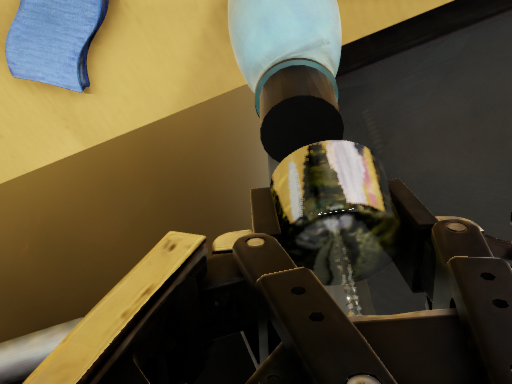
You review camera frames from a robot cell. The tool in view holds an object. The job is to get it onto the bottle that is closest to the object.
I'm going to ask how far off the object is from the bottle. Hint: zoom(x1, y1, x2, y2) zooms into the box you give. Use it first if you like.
zoom(160, 30, 430, 300)
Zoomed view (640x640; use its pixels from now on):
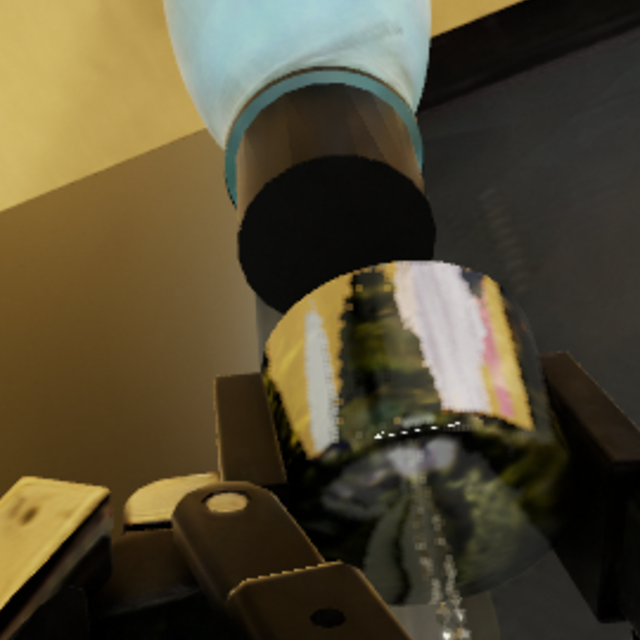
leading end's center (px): (395, 361)
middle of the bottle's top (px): (336, 245)
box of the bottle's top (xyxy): [237, 155, 436, 325]
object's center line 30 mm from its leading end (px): (428, 529)
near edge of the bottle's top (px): (319, 156)
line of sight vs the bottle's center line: 31 degrees
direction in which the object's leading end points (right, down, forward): [-0.04, -0.72, 0.69]

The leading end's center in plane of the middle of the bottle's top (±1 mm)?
no
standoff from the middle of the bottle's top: 35.2 mm
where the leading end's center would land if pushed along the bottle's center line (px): (368, 237)

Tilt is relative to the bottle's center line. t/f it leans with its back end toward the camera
false

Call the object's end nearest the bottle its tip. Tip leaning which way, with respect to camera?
Toward the camera.

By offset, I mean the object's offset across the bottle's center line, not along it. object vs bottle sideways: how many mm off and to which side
5.5 mm, right

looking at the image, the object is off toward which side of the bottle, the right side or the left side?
the right side
